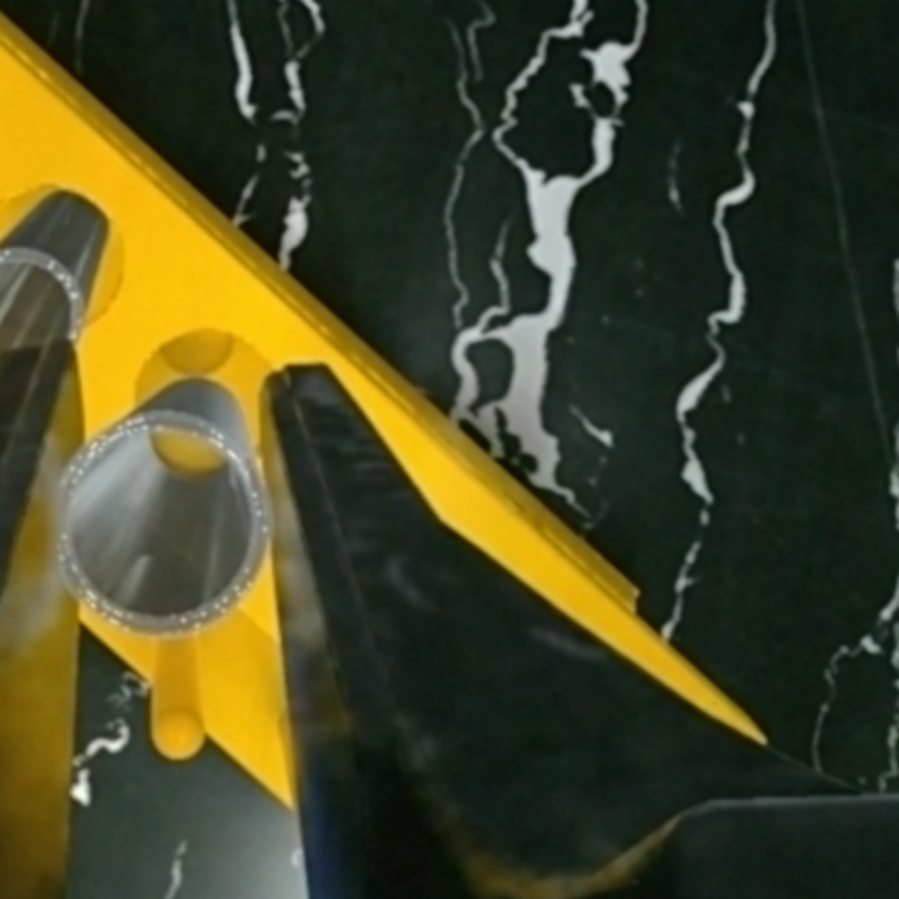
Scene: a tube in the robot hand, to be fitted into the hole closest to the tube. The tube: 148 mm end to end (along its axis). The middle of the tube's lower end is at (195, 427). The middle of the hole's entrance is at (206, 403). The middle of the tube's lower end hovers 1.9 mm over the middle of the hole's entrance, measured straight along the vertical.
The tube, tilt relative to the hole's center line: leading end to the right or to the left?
Right
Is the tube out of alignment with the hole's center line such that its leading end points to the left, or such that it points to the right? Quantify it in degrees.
2° right
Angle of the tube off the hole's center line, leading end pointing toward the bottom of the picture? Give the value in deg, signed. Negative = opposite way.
7
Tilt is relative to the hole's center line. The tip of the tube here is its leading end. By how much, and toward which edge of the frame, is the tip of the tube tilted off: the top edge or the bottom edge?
7° toward the bottom edge
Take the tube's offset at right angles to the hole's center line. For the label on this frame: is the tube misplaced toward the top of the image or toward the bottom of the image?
Bottom
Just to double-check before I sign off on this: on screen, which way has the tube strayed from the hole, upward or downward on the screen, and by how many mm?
Downward, 3.1 mm
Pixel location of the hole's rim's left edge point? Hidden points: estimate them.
(132, 404)
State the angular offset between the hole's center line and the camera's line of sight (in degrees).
9
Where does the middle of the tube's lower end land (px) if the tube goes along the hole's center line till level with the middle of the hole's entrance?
(195, 424)
